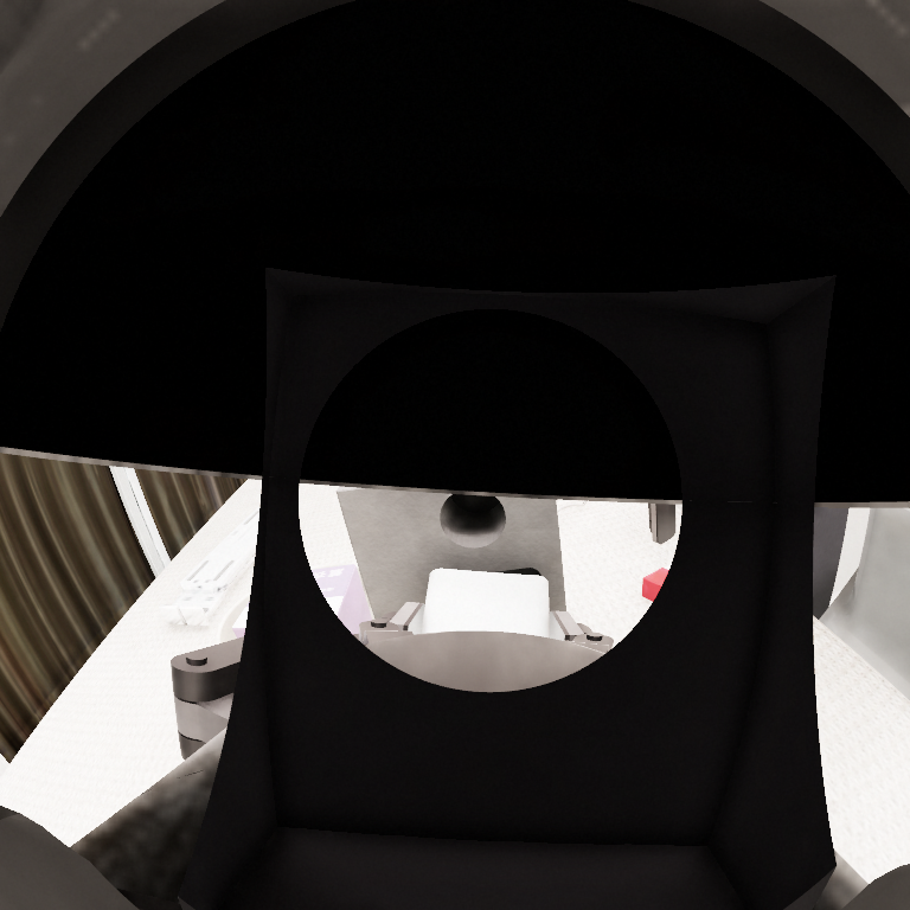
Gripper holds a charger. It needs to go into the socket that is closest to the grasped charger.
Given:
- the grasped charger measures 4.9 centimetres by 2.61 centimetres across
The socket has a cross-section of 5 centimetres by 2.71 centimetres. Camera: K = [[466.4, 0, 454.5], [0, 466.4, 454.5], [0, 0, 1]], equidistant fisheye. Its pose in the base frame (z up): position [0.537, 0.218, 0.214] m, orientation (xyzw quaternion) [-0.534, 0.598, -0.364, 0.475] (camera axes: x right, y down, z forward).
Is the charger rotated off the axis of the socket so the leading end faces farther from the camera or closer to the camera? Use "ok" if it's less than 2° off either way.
closer

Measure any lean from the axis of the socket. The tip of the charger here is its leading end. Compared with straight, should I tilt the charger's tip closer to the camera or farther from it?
Farther from the camera.

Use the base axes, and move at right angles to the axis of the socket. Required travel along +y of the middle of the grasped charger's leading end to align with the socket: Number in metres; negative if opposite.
0.0018

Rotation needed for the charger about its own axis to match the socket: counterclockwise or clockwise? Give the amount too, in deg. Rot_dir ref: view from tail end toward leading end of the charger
13° counterclockwise

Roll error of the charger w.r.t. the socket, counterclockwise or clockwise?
clockwise

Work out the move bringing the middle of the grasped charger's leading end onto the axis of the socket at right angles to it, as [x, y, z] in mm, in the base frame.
[0.1, 1.8, -9.4]

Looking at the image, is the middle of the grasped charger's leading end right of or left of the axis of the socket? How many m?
0.0000 m

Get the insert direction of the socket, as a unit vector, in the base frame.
[1.00, -0.07, 0.00]

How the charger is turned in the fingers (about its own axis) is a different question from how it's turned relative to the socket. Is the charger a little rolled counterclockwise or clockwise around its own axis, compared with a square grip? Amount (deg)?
1° clockwise

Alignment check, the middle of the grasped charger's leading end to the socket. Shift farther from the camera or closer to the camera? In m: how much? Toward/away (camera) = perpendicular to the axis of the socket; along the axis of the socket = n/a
0.0096 m farther

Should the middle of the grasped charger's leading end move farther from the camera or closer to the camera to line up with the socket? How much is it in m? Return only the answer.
0.0096 m farther

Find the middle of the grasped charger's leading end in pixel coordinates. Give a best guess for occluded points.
[487, 588]

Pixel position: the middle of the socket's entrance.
[487, 598]

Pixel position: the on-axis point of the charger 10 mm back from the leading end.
[486, 608]

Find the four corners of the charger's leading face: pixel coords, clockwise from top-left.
[429, 566], [550, 575], [540, 607], [431, 599]

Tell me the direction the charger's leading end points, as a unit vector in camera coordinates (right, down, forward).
[0.10, -0.66, 0.75]

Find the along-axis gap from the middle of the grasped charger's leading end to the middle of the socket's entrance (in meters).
0.0062

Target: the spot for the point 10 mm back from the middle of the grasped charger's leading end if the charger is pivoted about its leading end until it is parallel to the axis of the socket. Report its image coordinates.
[487, 602]

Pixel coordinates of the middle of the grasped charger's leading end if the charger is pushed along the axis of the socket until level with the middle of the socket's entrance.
[488, 580]
